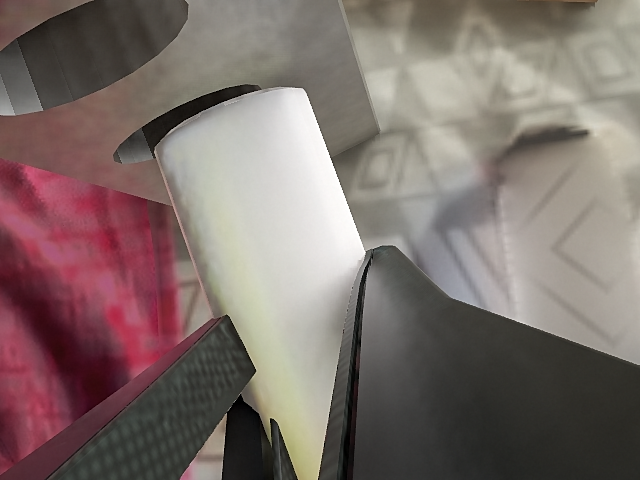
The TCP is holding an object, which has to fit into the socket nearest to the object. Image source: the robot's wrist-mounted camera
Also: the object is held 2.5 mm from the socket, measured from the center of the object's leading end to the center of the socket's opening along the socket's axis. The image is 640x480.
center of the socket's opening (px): (187, 125)
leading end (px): (226, 115)
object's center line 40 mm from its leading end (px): (316, 364)
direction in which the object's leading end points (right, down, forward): [-0.34, -0.94, 0.07]
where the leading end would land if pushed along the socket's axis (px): (220, 101)
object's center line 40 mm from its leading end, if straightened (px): (332, 360)
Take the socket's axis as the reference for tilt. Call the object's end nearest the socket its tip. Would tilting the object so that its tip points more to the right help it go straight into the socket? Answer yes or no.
no
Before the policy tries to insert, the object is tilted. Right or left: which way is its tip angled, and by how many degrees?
Right, 3 degrees
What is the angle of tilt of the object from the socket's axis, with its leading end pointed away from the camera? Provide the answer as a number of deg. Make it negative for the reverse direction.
-5
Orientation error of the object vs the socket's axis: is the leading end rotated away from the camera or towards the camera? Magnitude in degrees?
towards, 5°
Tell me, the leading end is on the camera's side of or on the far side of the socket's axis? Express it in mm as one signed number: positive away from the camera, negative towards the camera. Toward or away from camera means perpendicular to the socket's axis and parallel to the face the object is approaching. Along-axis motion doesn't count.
-4
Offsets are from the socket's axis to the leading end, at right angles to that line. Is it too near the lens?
Yes
